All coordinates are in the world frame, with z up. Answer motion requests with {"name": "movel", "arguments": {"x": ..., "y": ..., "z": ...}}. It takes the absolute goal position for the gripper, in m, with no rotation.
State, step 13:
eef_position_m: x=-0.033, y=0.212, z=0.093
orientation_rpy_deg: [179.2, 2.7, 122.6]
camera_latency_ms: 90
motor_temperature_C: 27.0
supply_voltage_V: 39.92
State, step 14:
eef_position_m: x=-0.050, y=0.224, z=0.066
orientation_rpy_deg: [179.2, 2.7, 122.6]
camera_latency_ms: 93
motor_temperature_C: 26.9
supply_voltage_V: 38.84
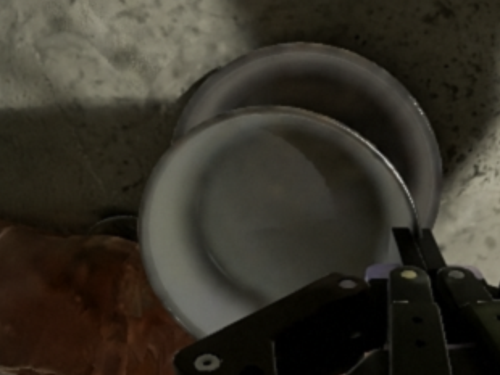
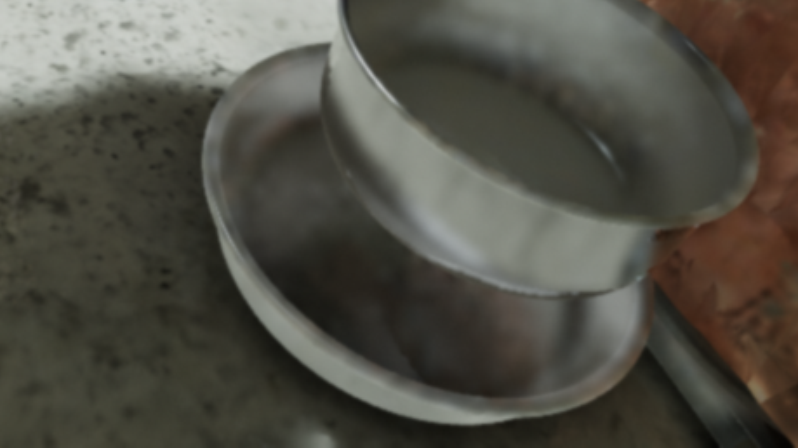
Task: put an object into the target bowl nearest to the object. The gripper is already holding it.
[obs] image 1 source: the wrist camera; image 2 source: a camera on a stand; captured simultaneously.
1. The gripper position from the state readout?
x=-0.050, y=0.224, z=0.066

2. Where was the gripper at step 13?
x=-0.033, y=0.212, z=0.093
